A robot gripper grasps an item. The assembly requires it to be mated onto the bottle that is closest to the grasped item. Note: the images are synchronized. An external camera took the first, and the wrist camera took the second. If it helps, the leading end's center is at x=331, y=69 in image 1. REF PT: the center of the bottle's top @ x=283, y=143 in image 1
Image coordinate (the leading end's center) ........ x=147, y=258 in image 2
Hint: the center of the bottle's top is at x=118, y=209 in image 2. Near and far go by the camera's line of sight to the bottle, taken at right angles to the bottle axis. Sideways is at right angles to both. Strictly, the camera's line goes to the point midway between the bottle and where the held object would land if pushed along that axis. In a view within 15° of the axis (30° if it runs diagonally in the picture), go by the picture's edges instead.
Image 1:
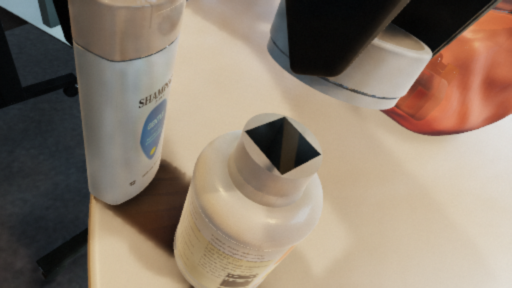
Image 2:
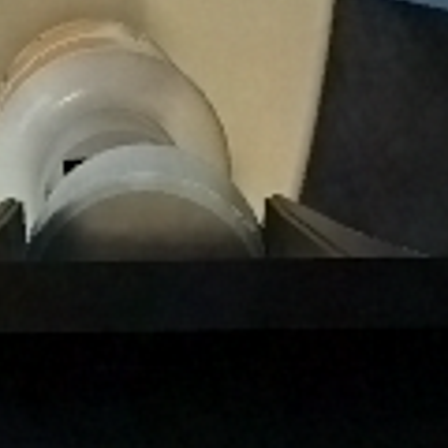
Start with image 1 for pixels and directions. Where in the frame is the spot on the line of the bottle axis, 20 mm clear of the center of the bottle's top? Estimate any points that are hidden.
x=307, y=102
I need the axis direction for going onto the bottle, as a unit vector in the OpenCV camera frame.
[-0.31, 0.64, 0.70]
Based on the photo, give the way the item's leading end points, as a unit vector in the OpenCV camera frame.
[-0.33, 0.76, 0.57]
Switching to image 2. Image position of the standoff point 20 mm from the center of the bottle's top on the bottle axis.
x=128, y=243
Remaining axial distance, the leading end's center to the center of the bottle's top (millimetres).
34.8 mm
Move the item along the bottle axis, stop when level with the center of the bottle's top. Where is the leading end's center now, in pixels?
x=126, y=197
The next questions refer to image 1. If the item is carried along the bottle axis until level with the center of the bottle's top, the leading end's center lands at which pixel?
x=284, y=149
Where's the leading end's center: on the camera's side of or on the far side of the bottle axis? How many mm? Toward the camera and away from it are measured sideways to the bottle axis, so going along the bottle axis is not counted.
camera's side, 2.5 mm
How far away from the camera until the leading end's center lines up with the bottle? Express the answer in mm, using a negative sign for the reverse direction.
2.5
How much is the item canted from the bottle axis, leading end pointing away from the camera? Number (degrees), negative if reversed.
-10
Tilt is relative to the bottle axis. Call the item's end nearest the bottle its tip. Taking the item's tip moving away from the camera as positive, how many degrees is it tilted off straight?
-10°
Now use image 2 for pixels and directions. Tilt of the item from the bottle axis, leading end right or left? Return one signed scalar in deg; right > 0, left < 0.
9
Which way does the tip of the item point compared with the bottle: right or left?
Right
